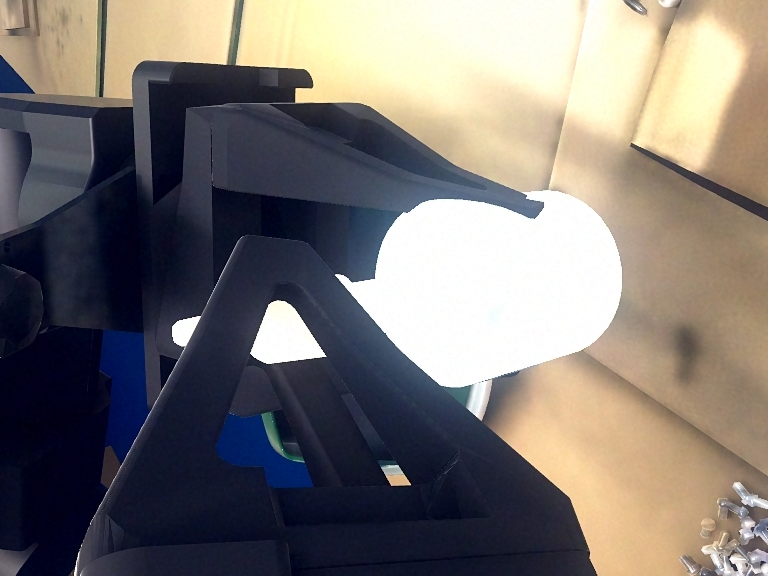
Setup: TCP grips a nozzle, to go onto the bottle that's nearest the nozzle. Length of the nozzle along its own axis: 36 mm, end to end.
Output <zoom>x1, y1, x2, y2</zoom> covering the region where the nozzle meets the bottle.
<zoom>40, 140, 390, 490</zoom>
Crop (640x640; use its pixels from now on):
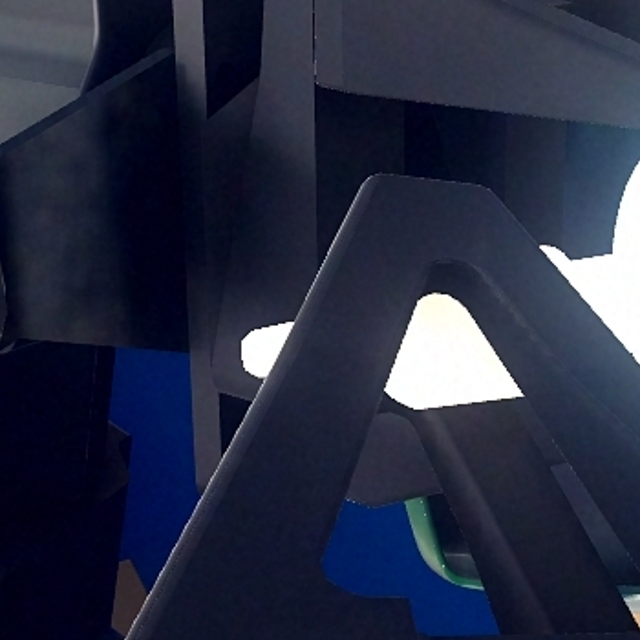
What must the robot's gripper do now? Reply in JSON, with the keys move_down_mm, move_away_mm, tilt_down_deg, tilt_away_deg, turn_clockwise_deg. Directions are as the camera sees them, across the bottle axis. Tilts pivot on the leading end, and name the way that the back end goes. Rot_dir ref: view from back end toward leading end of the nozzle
{"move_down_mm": -0.2, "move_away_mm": 2.4, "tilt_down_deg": 4, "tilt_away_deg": -4, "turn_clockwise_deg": 0}
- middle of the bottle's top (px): (565, 314)
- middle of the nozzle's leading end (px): (552, 318)
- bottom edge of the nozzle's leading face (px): (562, 391)
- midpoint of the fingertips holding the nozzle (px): (405, 242)
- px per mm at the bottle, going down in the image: 8.3
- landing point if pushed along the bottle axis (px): (576, 313)
